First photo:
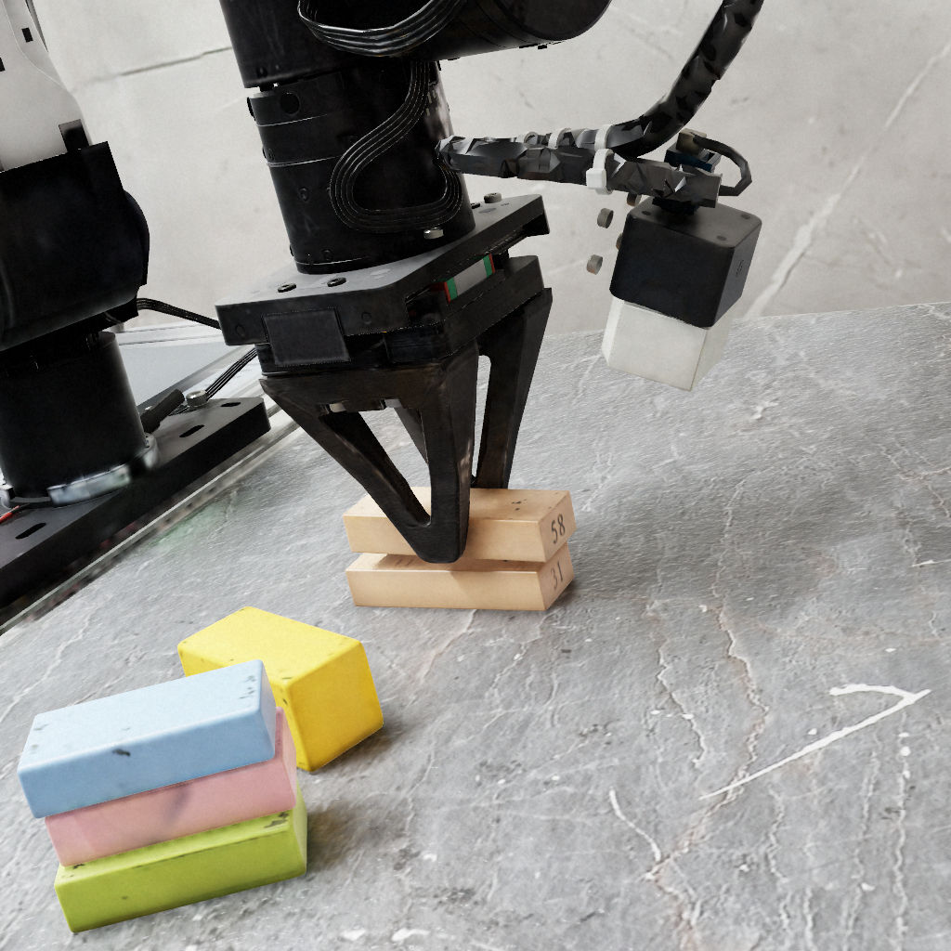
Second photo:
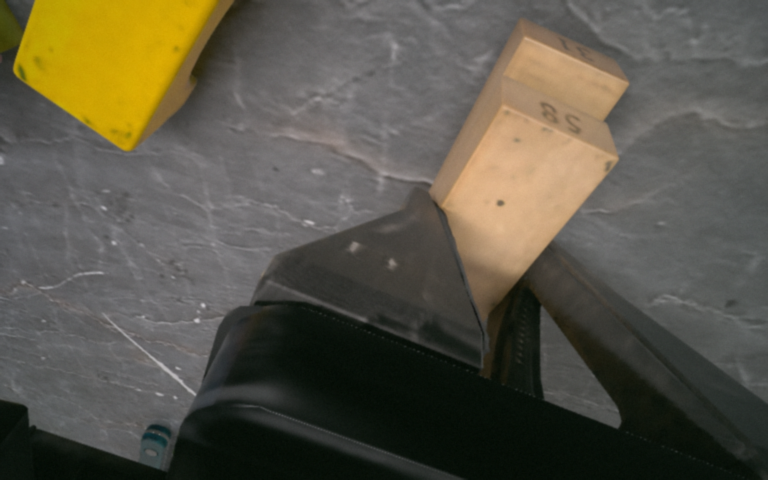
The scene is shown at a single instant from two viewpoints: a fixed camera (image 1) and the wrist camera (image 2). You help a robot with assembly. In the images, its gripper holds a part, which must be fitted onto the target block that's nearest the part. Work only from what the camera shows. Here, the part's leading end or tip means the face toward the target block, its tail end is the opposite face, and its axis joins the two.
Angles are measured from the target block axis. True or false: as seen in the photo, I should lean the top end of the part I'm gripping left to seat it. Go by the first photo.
True
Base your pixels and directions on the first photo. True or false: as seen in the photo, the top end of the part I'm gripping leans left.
False
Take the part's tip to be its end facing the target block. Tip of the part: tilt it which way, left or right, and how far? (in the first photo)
1.7° to the right
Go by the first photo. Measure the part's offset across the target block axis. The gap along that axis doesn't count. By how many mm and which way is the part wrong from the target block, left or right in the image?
3.9 mm right
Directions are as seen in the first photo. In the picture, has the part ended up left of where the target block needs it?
No
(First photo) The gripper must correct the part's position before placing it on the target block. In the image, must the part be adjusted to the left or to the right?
To the left
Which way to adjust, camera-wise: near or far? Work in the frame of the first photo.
Far.
